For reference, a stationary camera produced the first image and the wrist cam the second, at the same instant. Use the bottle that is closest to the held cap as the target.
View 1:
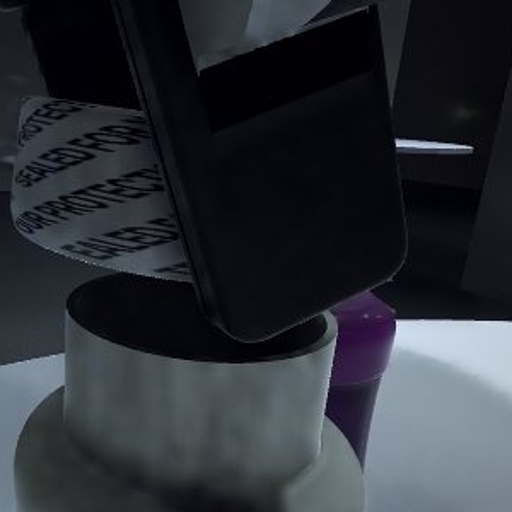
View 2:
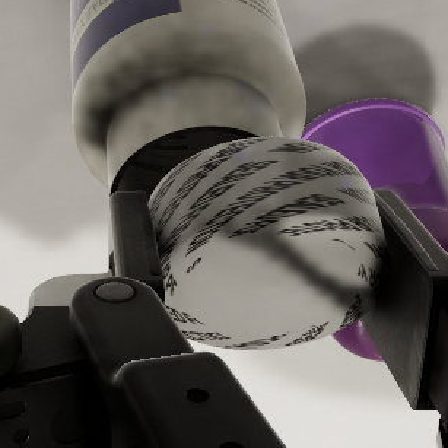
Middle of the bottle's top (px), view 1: (198, 305)
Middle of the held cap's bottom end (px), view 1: (157, 241)
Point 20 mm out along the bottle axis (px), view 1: (212, 144)
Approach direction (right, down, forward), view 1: [-0.05, 0.96, 0.28]
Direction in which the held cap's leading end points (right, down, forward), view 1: [-0.15, 0.95, 0.26]
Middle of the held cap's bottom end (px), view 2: (255, 211)
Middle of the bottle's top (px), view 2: (202, 197)
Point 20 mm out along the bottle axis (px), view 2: (216, 281)
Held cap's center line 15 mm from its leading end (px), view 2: (267, 282)
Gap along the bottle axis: 6.5 mm
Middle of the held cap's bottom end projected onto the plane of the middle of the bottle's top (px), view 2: (250, 185)
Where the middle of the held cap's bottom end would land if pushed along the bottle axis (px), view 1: (154, 286)
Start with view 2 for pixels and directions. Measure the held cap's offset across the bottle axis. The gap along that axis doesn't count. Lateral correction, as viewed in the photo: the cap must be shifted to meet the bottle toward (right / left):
Left
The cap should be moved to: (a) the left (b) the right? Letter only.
a
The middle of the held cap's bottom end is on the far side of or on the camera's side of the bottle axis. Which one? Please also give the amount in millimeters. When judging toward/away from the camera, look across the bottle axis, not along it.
Camera's side, 0.6 mm
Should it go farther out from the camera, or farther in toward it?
Farther out from the camera, 0.6 mm.
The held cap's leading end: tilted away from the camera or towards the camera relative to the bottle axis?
Towards
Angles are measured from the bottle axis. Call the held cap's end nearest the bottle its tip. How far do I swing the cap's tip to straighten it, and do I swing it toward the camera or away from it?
6°, away from the camera
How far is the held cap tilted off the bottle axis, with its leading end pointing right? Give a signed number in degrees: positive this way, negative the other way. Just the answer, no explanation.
2
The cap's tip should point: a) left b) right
a
